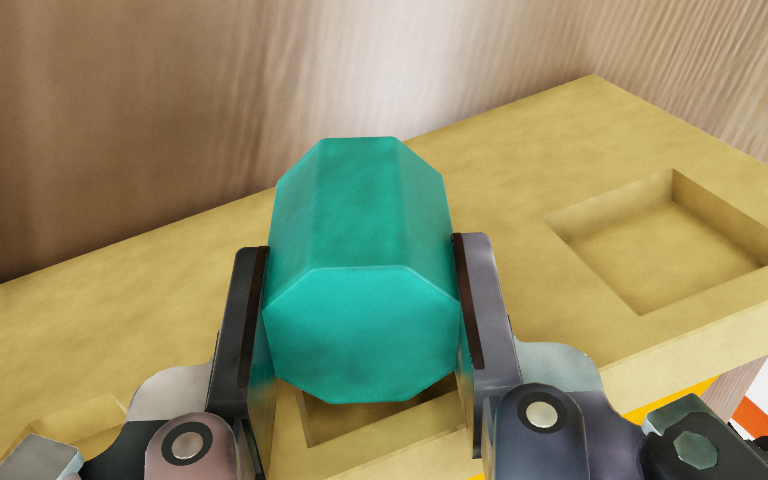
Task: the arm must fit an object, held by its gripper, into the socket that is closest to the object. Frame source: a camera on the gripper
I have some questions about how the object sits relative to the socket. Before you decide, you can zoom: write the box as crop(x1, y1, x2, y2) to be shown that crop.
crop(230, 60, 650, 480)
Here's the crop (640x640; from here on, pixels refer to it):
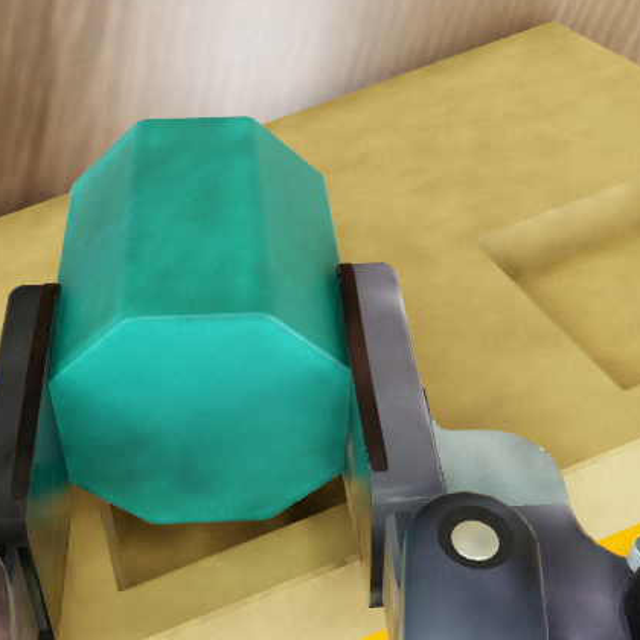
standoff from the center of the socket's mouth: 4.9 mm
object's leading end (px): [207, 406]
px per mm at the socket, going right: 6.7
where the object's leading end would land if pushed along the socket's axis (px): [215, 429]
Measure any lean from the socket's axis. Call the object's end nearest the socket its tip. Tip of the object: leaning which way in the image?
Left
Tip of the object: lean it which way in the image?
Right
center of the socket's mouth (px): [217, 430]
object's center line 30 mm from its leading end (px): [200, 249]
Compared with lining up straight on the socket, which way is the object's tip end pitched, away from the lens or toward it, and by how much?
Away from the lens, 8°
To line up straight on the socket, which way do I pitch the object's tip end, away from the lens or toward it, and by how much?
Toward the lens, 8°
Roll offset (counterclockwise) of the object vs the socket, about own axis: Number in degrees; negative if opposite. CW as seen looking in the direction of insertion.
-15
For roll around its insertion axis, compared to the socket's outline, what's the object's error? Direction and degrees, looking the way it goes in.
Clockwise 15°
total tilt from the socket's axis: 14°
